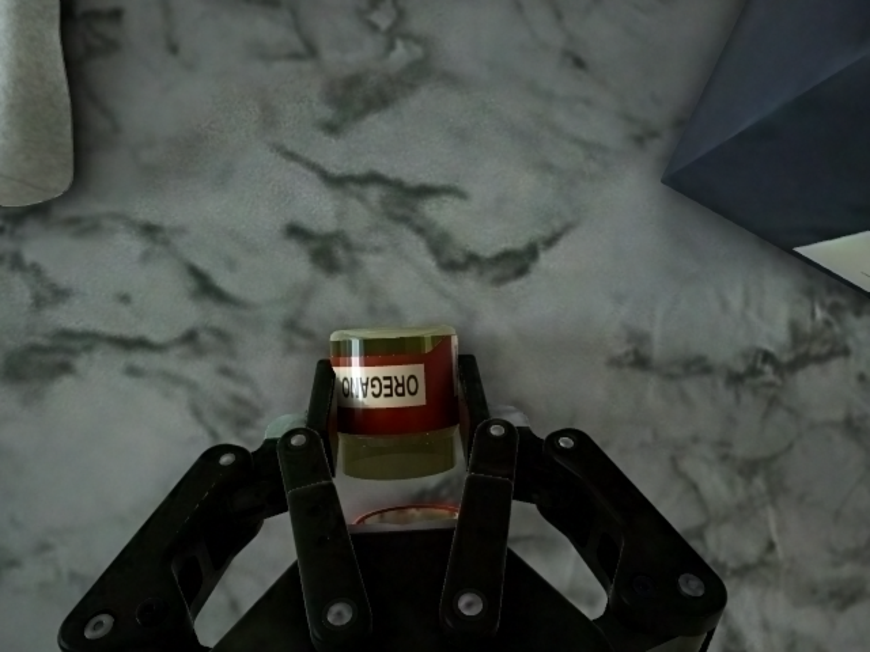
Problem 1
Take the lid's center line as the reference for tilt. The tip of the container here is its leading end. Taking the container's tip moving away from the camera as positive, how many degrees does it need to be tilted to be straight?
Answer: -2°

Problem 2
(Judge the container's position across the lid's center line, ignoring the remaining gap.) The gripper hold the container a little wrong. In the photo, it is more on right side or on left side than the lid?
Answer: Left side

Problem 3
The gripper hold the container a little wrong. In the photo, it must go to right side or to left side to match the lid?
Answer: Right side
